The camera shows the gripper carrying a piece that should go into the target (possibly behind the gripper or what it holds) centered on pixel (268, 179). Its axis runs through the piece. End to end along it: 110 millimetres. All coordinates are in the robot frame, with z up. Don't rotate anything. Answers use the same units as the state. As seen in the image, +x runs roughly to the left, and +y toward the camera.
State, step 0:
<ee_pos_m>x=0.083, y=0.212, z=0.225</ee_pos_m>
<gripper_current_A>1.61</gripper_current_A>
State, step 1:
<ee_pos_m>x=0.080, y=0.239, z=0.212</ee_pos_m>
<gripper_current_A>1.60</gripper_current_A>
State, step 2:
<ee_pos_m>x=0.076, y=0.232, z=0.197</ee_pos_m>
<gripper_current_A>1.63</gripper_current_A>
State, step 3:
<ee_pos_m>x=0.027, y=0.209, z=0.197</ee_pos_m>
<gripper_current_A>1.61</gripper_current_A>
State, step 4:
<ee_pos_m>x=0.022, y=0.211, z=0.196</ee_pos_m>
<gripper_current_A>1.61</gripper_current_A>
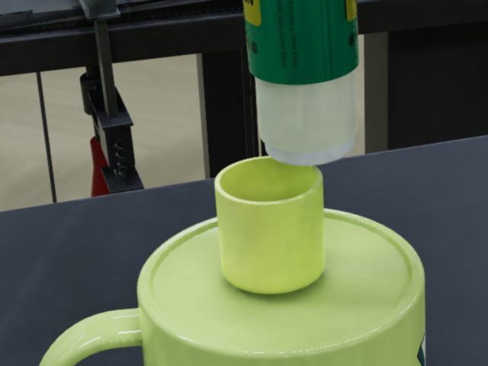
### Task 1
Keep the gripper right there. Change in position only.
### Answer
x=0.000, y=0.000, z=0.000
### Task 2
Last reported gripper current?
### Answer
1.61 A
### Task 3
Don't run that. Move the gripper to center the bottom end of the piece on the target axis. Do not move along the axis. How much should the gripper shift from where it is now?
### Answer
x=0.012, y=-0.002, z=0.000
